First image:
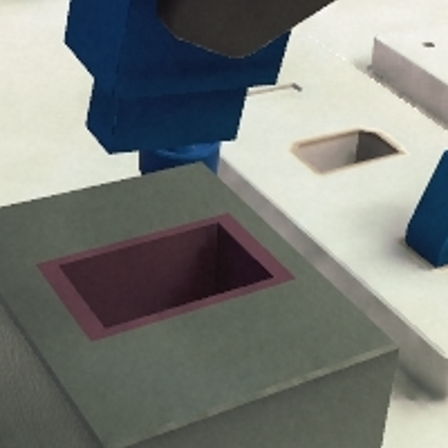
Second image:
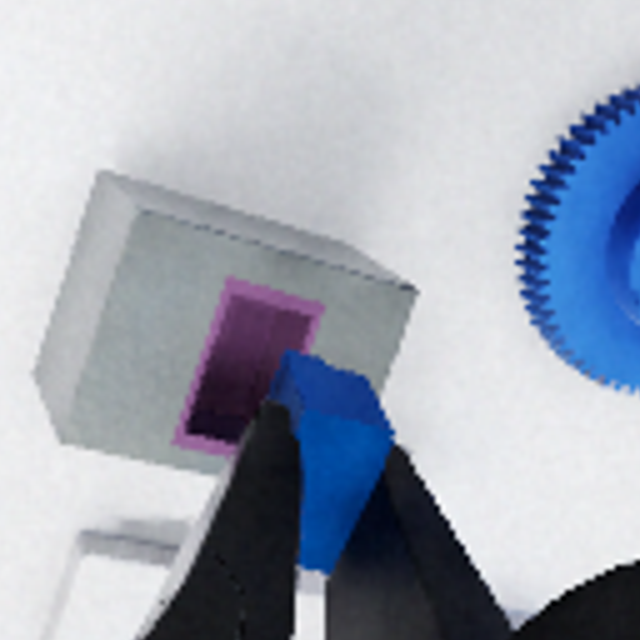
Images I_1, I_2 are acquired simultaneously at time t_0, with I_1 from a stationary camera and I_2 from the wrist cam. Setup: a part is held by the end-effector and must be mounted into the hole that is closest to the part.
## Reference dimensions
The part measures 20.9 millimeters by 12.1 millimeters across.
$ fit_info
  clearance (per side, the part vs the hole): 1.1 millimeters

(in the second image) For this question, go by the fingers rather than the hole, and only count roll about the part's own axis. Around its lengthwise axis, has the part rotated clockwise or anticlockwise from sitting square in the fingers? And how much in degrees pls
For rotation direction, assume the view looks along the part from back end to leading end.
Anticlockwise, 5 degrees

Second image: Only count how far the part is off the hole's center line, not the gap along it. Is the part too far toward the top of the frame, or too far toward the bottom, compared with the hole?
Too far toward the top

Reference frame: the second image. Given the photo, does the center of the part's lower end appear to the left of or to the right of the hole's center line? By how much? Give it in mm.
Right, 0.3 mm

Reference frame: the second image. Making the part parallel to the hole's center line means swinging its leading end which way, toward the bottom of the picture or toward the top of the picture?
Down

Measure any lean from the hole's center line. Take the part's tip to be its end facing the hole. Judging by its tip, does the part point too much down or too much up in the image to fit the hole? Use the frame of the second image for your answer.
up

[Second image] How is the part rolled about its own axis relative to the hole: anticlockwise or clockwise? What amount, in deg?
Anticlockwise, 2 degrees

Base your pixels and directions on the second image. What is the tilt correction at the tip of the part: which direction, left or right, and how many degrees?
Left, 9°
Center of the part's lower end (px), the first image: [158, 128]
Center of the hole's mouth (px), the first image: [166, 271]
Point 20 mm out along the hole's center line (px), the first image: [171, 129]
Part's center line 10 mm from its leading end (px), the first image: [175, 51]
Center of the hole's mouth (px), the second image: [249, 374]
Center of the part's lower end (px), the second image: [291, 407]
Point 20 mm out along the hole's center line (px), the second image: [288, 418]
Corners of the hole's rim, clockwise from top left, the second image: [231, 292], [315, 316], [266, 451], [183, 432]
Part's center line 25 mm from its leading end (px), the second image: [321, 493]
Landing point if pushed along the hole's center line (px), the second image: [251, 362]
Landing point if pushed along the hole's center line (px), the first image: [154, 276]
